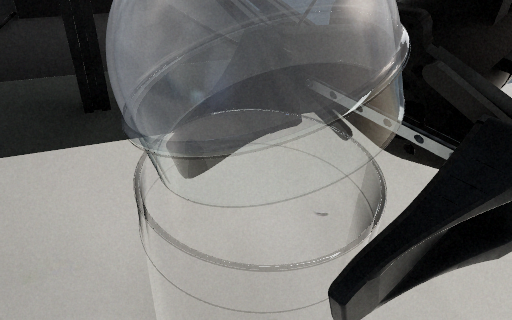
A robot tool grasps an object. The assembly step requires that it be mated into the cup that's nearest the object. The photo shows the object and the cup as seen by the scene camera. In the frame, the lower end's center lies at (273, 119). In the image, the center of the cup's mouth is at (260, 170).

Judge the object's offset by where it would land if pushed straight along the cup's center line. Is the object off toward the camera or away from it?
away

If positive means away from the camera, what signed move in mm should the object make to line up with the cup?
-3.0 mm

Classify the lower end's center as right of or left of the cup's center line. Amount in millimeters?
Right, 2.9 mm

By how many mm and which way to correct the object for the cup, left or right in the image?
2.9 mm left

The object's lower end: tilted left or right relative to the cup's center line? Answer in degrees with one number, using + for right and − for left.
19

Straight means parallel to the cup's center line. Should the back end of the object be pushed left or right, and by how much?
Right, 19°
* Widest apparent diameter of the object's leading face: 256 px
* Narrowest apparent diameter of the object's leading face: 131 px
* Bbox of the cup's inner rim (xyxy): [139, 110, 380, 264]
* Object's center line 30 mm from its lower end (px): (246, 32)
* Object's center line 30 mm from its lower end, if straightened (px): (280, 28)
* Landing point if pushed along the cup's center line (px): (269, 165)
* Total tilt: 19°
